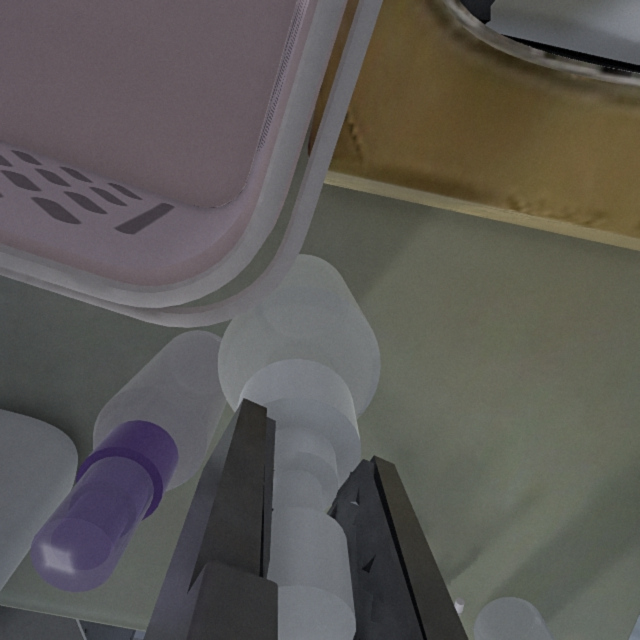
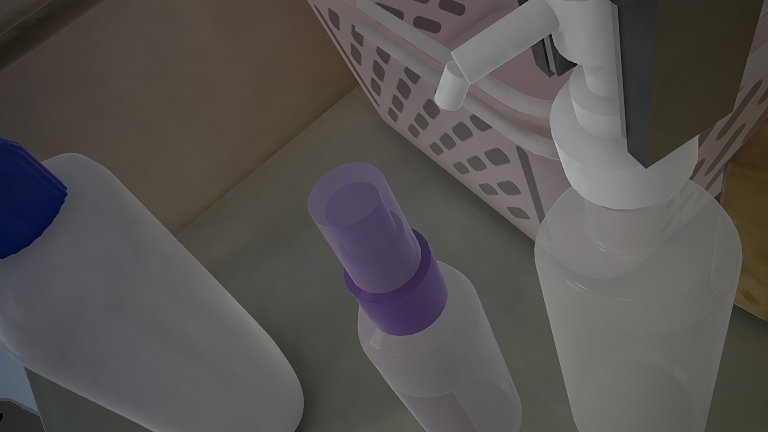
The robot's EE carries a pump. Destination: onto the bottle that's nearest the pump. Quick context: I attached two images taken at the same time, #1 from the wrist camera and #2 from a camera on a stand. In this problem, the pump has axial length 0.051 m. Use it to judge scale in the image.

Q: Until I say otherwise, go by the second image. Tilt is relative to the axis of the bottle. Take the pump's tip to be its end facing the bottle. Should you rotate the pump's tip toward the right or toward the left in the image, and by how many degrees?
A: Toward the left, 5.9°
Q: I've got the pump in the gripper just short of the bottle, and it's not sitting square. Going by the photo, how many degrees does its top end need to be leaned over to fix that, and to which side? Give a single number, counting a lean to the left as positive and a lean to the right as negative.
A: -5.9°
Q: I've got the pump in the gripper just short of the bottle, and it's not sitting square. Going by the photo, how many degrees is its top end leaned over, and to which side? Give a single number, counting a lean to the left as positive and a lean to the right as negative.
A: 5.9°
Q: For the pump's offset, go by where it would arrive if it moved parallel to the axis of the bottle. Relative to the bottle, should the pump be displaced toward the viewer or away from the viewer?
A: Toward the viewer
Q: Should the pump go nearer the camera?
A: Yes
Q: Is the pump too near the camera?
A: No
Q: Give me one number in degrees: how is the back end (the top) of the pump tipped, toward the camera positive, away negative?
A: +10.9°
